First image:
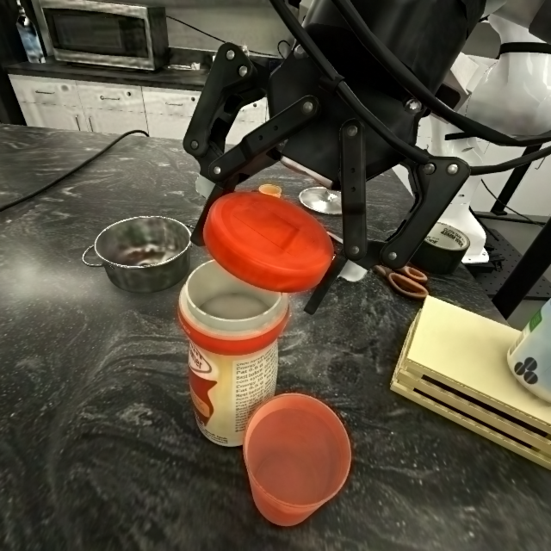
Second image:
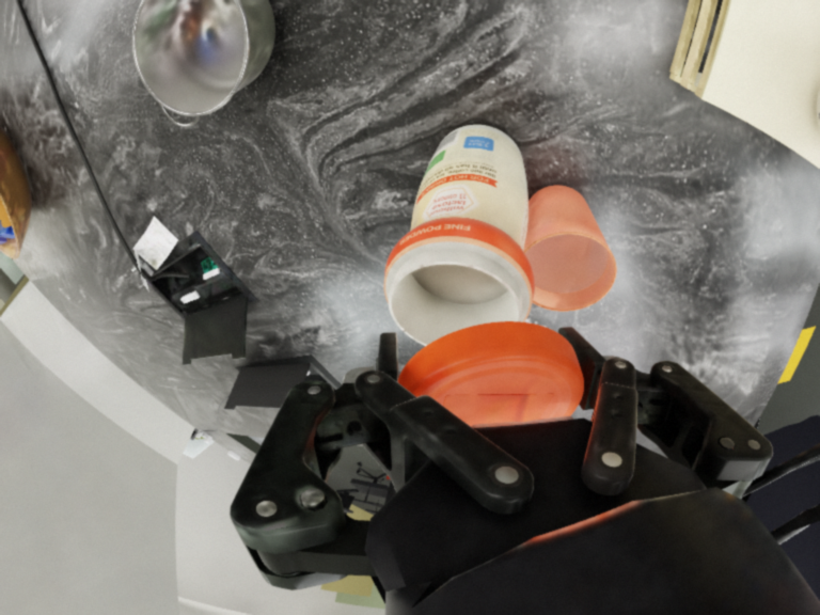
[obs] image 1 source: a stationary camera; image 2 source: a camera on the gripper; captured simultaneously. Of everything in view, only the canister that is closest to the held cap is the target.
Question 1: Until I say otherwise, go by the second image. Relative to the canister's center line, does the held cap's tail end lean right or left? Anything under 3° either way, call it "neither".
Right

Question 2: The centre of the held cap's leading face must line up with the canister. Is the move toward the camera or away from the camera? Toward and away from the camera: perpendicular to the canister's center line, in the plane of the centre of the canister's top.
Away

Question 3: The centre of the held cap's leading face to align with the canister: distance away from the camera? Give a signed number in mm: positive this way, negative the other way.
1.8

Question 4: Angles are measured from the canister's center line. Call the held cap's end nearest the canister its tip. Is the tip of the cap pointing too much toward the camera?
No

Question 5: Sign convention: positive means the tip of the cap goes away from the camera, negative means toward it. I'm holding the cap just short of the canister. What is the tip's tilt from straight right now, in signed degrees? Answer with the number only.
5.1
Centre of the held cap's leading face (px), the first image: (267, 245)
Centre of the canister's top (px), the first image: (235, 285)
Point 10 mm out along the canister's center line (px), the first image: (235, 273)
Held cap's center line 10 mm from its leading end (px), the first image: (273, 232)
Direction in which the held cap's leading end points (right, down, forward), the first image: [-0.34, 0.71, 0.62]
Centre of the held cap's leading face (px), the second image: (488, 386)
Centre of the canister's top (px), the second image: (453, 314)
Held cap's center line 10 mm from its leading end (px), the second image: (492, 407)
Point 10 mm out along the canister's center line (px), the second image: (450, 330)
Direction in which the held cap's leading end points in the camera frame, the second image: [-0.03, -0.67, 0.74]
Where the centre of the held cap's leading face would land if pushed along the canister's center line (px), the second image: (495, 317)
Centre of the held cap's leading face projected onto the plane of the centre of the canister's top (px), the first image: (262, 293)

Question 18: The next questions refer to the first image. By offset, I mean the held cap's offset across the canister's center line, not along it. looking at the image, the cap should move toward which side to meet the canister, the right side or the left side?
the left side

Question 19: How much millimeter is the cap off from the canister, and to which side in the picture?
18.4 mm to the right

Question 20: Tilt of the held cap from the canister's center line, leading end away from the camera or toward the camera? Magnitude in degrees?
Away, 1.8°

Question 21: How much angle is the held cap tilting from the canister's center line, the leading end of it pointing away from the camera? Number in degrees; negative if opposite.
1.8
